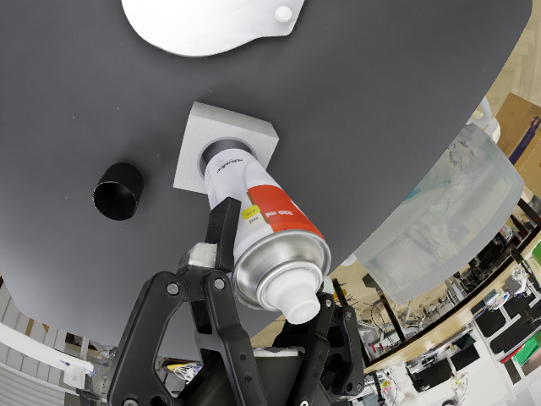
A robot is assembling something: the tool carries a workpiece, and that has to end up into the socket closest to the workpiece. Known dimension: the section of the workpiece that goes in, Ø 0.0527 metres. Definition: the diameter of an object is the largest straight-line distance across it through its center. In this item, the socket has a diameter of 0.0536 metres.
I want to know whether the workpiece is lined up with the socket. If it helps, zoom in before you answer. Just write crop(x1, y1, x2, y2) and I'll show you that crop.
crop(80, 70, 370, 360)
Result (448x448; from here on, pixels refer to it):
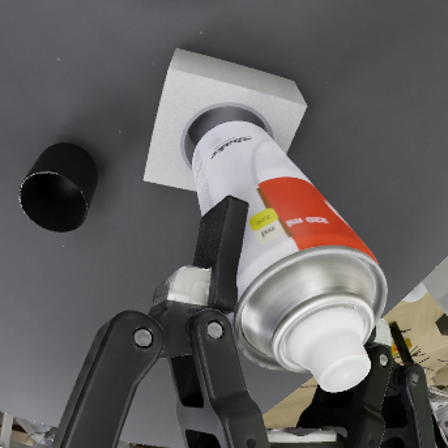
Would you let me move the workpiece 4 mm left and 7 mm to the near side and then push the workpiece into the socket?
Not yet. Swing the workpiece's back end 7.6 degrees left and 10.8 degrees to the far side, pivoting on its leading end. Then make that move, and guide it straight in.
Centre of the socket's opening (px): [227, 145]
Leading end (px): [234, 160]
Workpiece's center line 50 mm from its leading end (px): [251, 194]
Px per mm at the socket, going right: 1.6
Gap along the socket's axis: 7 mm
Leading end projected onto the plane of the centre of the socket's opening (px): [233, 154]
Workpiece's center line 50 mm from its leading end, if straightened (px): [239, 211]
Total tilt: 13.2 degrees
